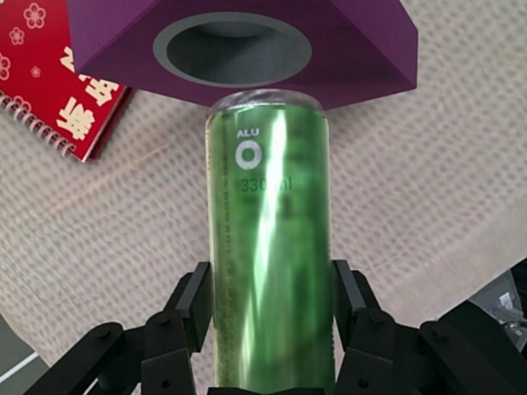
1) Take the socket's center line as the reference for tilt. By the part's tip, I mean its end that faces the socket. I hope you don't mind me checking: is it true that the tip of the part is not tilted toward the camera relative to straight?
Yes
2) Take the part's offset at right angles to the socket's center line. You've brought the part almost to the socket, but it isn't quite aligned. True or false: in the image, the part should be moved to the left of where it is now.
True
